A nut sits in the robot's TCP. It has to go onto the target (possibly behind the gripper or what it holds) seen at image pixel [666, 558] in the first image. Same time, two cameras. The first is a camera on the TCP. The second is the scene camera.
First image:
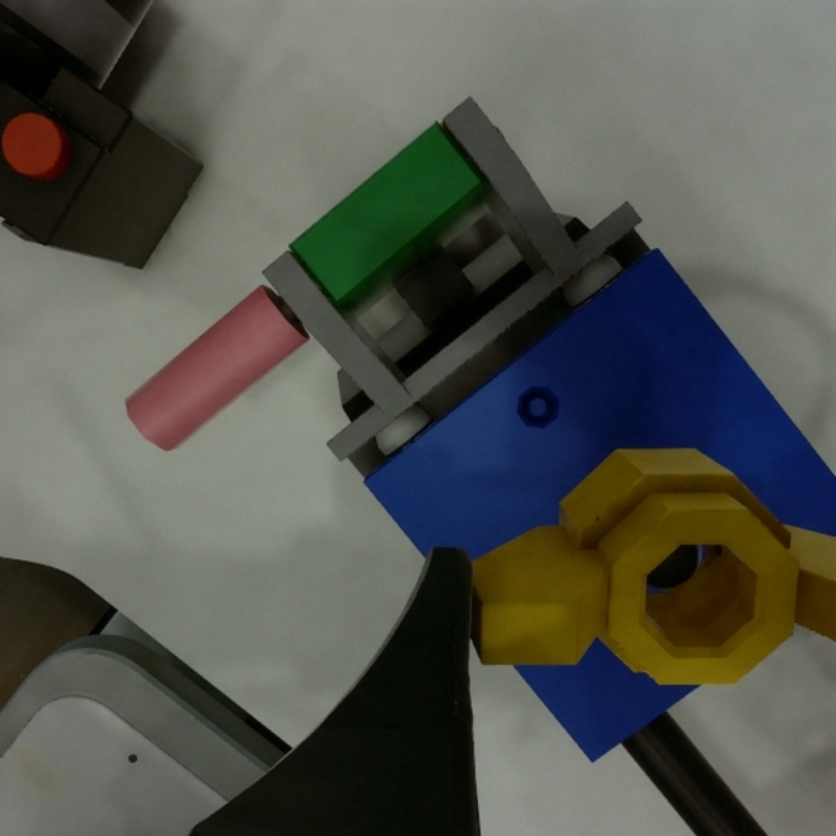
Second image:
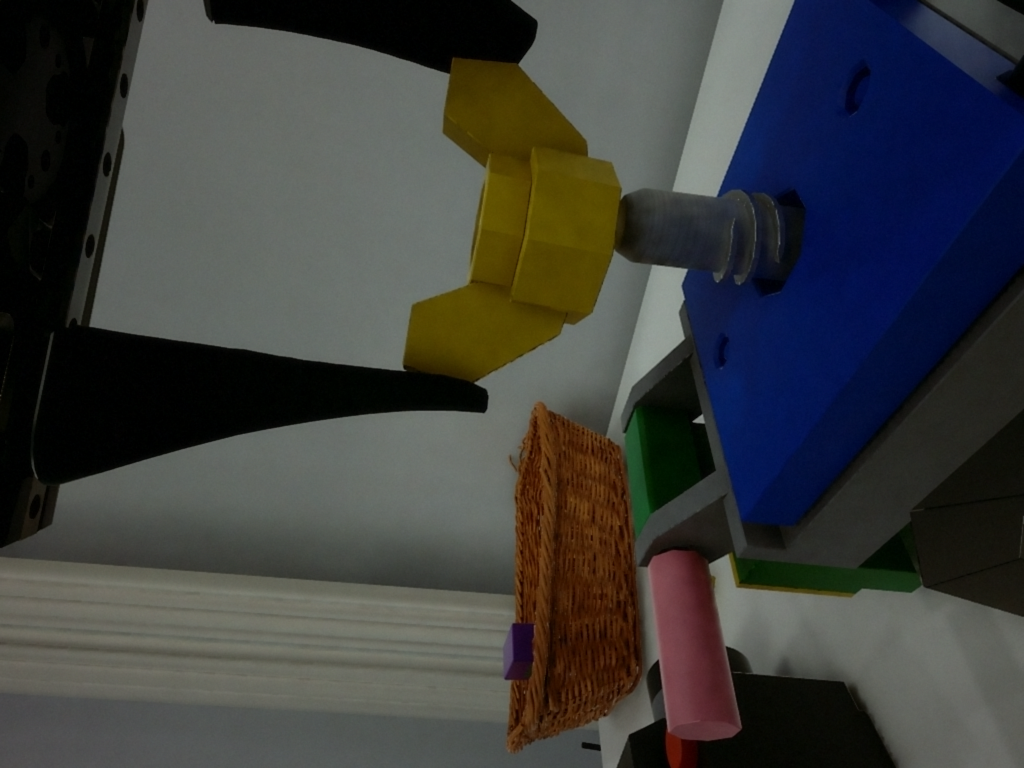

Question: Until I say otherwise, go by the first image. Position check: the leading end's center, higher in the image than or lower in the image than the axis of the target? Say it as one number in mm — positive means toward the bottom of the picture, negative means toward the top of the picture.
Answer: -5.0
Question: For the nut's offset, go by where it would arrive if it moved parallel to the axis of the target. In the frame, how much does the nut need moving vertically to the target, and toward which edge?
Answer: 5.0 mm, toward the bottom edge
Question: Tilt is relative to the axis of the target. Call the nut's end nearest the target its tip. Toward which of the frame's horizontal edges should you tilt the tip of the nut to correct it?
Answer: Toward the bottom edge
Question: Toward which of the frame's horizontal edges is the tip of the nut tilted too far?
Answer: Toward the top edge
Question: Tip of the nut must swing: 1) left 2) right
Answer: 2
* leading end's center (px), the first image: (649, 537)
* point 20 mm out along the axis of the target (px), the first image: (700, 592)
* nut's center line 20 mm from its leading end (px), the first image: (687, 581)
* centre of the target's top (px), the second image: (619, 223)
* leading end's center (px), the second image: (594, 247)
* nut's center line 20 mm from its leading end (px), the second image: (508, 230)
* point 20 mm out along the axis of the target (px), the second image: (529, 212)
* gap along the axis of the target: 4.1 mm
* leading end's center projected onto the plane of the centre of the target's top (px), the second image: (612, 249)
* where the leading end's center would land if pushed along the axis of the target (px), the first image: (644, 532)
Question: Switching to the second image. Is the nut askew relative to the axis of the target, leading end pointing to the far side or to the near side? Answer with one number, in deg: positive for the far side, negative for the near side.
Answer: 4.0
